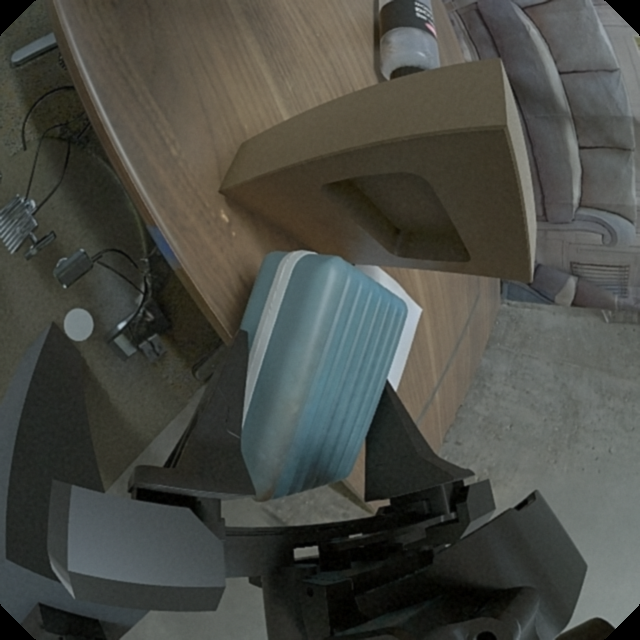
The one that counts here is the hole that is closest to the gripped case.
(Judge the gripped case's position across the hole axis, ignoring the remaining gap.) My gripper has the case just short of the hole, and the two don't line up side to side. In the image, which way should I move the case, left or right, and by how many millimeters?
Right, 21.1 mm
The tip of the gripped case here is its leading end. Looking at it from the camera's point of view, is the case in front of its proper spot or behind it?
behind
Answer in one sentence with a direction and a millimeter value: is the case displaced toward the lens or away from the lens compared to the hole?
It is displaced 18.6 mm away from the lens.
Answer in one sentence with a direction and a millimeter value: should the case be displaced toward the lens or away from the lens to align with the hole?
It should be displaced 18.6 mm toward the lens.
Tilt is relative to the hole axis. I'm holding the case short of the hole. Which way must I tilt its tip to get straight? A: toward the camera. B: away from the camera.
B
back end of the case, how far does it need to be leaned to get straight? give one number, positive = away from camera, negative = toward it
-2°
